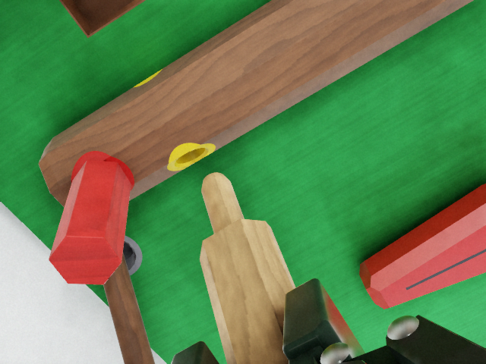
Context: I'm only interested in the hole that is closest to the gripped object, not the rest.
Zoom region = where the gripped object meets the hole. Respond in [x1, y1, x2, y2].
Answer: [150, 110, 320, 280]
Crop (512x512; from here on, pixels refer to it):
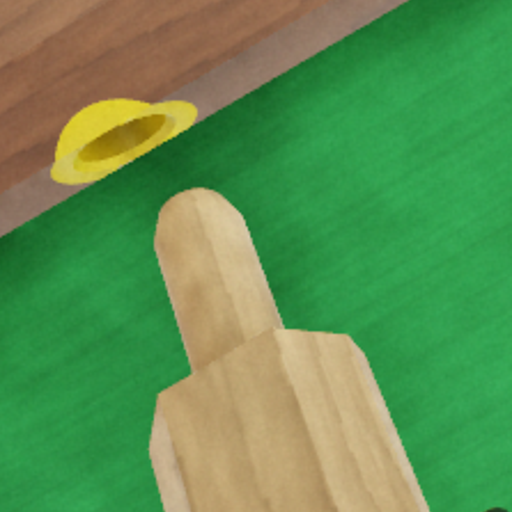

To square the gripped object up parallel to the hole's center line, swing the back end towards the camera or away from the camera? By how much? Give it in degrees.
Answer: 31° away

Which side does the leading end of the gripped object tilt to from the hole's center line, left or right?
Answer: Right

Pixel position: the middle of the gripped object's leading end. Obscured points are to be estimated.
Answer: (192, 213)

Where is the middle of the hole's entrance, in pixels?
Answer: (124, 142)

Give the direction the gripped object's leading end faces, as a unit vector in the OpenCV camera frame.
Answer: [-0.26, -0.66, 0.71]

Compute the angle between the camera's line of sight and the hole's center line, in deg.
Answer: 71

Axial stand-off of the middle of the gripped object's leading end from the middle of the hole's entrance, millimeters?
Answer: 8.6 mm

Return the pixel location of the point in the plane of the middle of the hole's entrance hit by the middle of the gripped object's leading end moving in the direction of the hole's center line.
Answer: (151, 129)

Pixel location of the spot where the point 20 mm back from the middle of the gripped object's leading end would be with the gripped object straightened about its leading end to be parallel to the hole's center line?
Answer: (293, 420)

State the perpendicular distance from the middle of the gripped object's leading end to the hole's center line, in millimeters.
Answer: 2.7
